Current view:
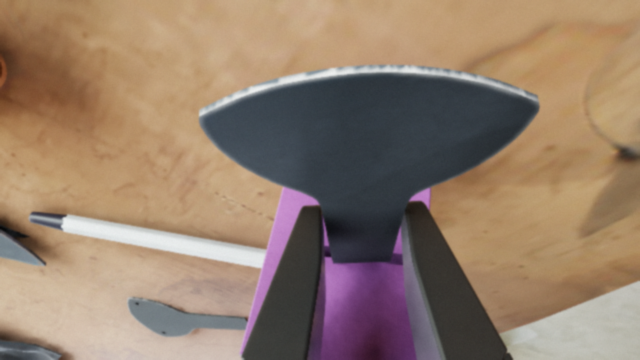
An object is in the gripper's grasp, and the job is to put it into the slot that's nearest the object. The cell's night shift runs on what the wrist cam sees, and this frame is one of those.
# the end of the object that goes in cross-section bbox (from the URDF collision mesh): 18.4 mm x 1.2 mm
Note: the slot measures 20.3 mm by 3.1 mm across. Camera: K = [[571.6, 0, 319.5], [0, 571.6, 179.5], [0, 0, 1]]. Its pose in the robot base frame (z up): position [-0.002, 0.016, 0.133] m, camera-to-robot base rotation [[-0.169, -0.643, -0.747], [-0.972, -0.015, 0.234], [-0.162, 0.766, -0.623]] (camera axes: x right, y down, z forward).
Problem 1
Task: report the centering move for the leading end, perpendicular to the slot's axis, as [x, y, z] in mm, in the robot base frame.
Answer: [0.0, -0.2, -1.6]
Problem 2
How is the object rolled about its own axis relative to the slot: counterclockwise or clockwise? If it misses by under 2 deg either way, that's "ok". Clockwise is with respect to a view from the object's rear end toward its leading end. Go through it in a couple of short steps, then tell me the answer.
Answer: Across its leading end, its midline runs from (332, 261) to (390, 259)
Matched to the slot, that would run from (333, 256) to (390, 264)
So it's rolled about 9° counterclockwise
So: counterclockwise
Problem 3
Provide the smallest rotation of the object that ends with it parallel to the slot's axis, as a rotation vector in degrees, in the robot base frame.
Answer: [1, 12, 2]
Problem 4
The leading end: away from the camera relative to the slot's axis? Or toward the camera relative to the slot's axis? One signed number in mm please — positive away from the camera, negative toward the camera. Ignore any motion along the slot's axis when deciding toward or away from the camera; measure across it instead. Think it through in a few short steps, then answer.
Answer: Leading end at (361, 260), slot at (363, 255)
Gap along the axis ≈ 0.2 mm
Pushed straight in, it lands at (361, 260)
Its miss has a component of 5.5 px toward the camera
Scale that way ≈ 3.55 px/mm
Offset = 5.5 / 3.55 = 1.5 mm
So: -1.5
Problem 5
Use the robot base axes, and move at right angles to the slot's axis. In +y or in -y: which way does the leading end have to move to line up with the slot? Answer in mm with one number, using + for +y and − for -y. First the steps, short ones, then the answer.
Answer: Move right ≈ 0.4 mm, along [-0.11, -0.99, -0.12]
Move away from the camera ≈ 1.5 mm, along [0.01, 0.12, -0.99]
y: 0.4 × -0.99 + 1.5 × 0.12 = -0.2 mm
So: -0.2
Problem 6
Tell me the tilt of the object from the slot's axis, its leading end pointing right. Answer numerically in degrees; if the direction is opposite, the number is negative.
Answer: -1
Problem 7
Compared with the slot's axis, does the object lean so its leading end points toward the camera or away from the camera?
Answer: away
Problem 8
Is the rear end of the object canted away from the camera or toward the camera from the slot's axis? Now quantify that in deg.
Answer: toward, 12 deg
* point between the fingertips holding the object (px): (356, 214)
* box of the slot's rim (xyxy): [320, 245, 405, 265]
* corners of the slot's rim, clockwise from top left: (322, 245), (405, 254), (405, 265), (320, 256)
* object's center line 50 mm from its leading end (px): (365, 158)
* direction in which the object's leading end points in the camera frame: [0.05, 0.46, 0.89]
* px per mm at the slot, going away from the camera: 3.5
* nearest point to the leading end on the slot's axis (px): (363, 254)
